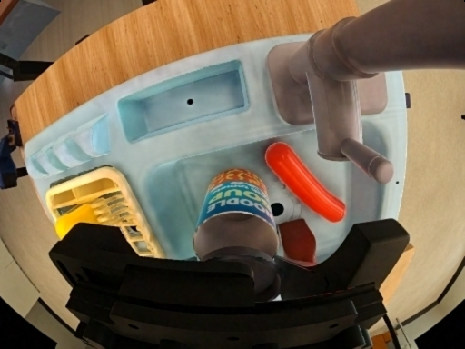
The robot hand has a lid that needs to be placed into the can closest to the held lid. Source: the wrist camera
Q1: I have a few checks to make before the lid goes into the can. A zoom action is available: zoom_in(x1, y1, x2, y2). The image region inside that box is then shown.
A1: zoom_in(150, 180, 310, 340)
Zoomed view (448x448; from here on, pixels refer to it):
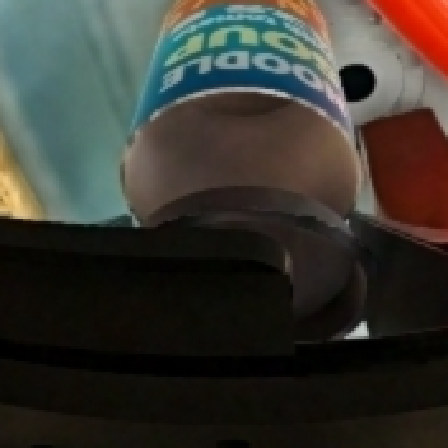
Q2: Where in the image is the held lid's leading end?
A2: [242, 267]
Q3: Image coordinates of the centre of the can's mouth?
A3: [241, 189]
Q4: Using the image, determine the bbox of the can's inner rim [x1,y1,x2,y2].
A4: [124, 90, 357, 263]
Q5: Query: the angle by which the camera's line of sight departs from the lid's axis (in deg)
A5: 51°
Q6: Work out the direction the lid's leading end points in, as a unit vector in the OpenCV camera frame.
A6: [0.00, -0.37, 0.93]
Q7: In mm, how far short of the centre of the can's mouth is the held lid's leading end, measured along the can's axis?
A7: 12.1 mm
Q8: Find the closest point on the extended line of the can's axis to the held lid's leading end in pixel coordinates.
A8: [240, 222]
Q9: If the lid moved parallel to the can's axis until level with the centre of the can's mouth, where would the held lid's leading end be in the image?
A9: [243, 234]
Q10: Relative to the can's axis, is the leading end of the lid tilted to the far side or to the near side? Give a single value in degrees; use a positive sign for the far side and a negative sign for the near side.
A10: -1
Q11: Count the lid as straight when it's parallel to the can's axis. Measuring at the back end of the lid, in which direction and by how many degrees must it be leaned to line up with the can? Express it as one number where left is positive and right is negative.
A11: +2°
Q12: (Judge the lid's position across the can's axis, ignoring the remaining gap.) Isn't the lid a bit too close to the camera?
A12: No
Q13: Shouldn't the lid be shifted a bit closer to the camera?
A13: Yes
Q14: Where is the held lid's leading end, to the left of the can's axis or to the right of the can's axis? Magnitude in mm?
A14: Right, 0.8 mm
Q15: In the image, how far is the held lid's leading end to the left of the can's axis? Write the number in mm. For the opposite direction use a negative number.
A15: -0.8
